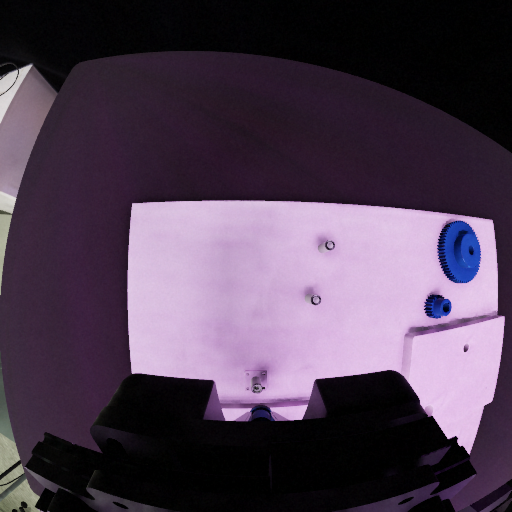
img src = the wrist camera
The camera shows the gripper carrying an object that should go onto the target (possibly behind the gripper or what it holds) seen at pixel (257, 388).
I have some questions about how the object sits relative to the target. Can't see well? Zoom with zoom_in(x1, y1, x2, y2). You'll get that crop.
zoom_in(220, 350, 320, 450)
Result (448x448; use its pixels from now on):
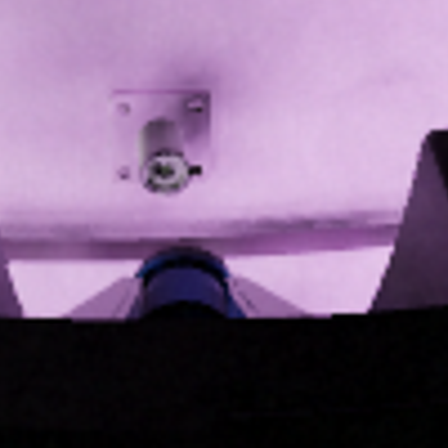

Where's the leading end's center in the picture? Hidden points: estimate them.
(183, 285)

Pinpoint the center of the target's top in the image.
(165, 174)

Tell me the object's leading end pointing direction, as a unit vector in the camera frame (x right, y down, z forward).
[0.01, 0.06, 1.00]

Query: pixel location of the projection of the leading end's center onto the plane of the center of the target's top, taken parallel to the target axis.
(171, 209)

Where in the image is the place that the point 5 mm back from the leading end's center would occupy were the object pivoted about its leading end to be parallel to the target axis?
(185, 302)

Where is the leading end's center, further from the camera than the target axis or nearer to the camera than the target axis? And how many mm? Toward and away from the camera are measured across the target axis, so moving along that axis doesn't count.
Further, 6.6 mm
